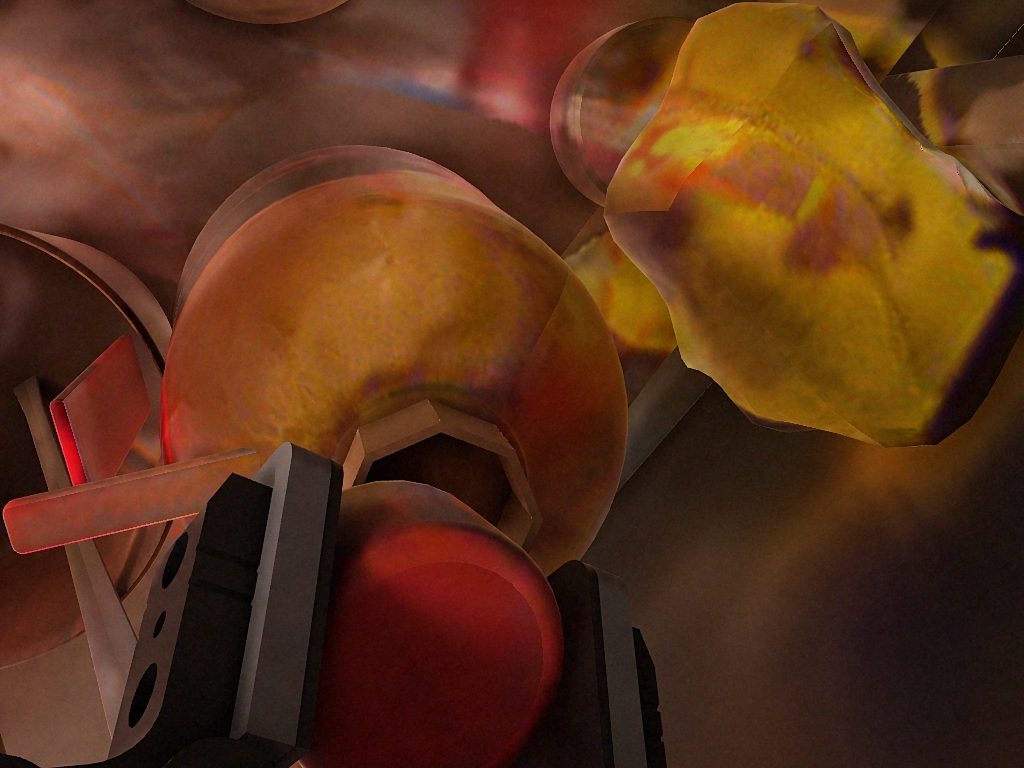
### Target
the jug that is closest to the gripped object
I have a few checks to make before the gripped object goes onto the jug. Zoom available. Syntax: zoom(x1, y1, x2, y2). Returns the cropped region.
zoom(60, 138, 690, 768)
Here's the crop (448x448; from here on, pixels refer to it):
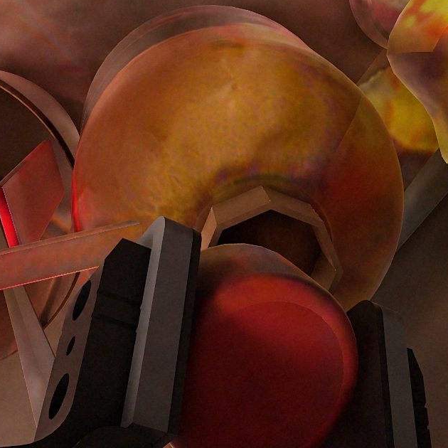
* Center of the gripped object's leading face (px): (227, 334)
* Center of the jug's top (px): (270, 275)
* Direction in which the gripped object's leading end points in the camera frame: [-0.40, -0.19, 0.90]
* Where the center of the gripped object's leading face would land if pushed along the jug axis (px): (222, 310)
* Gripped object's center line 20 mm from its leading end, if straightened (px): (236, 380)
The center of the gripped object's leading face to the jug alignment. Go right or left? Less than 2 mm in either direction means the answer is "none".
Right
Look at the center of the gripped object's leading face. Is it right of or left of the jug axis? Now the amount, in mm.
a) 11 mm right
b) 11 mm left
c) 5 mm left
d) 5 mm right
b
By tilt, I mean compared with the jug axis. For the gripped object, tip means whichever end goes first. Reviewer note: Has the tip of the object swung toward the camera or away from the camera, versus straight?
The tip has swung 4.0° toward the camera.
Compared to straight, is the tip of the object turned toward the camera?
Yes
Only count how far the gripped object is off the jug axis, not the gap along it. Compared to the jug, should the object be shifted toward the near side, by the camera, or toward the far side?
Toward the near side, 4 mm.
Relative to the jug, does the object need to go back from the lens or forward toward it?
Forward toward the lens, 4 mm.
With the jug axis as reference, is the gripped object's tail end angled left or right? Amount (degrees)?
Right, 12.1°
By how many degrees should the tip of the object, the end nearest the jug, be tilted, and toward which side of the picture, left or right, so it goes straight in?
12.1° to the right
